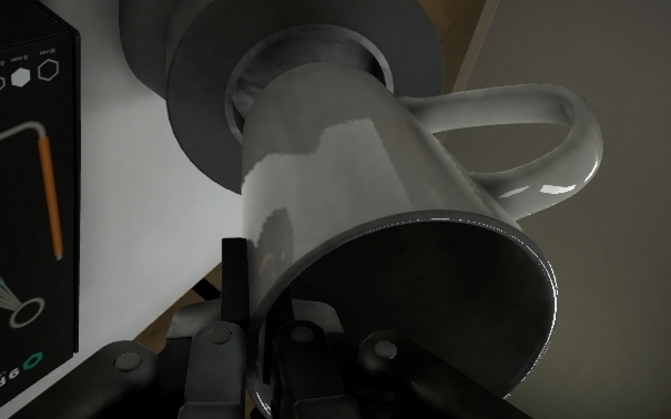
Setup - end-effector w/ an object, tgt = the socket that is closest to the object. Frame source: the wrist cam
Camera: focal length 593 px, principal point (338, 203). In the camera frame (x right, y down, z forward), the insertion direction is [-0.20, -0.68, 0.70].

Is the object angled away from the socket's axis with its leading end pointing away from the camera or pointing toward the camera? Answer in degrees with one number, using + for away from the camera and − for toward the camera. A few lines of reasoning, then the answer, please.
If it were straight, the object would be seen about 39° from end-on
It's seen about 27° from end-on
Its rear end leans 39 - 27 = 12° toward the camera, so its leading end points away from the camera
So: 12
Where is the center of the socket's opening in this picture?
(310, 103)
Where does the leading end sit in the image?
(323, 138)
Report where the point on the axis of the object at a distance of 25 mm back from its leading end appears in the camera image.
(333, 165)
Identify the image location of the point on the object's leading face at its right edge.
(399, 114)
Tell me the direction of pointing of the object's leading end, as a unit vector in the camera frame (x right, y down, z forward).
[-0.19, -0.52, 0.83]
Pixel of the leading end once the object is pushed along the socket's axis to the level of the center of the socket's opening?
(312, 102)
